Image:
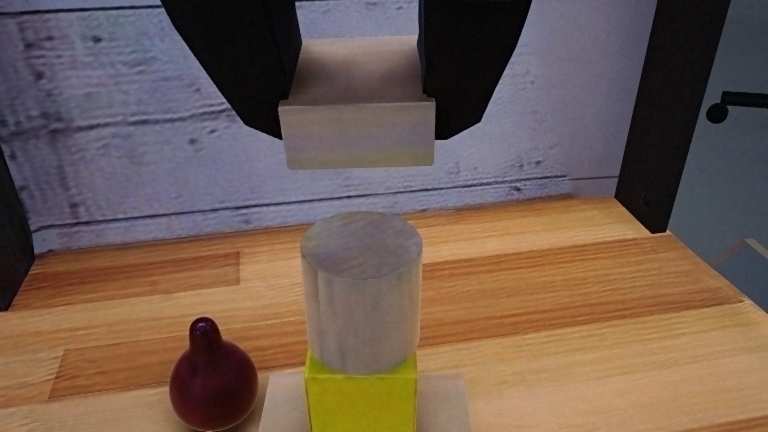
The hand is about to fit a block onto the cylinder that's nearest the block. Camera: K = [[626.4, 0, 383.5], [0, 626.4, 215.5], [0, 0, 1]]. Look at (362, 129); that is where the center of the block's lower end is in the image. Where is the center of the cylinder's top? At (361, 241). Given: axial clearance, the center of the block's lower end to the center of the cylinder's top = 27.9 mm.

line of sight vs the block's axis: 58.1°
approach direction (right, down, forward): [0.00, 0.85, 0.52]
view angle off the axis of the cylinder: 56.3°
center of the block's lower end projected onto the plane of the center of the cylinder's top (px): (364, 236)
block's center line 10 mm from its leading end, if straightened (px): (361, 85)
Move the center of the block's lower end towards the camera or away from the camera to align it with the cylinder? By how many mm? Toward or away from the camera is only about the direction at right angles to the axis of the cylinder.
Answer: 2 mm towards
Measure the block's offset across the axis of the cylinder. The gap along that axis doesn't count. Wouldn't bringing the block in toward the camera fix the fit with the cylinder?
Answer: Yes
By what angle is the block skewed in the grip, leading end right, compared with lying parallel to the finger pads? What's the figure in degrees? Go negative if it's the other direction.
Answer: 0.0
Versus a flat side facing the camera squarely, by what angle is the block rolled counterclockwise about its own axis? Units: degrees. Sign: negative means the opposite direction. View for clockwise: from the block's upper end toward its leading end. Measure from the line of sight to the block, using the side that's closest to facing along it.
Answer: -3.3
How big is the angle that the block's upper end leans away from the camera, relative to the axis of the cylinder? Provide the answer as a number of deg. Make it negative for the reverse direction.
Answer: -8.4
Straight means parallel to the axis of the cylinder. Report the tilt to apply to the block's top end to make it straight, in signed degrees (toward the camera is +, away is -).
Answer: -8.4°
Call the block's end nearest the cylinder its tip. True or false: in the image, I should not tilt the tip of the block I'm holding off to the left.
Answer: False
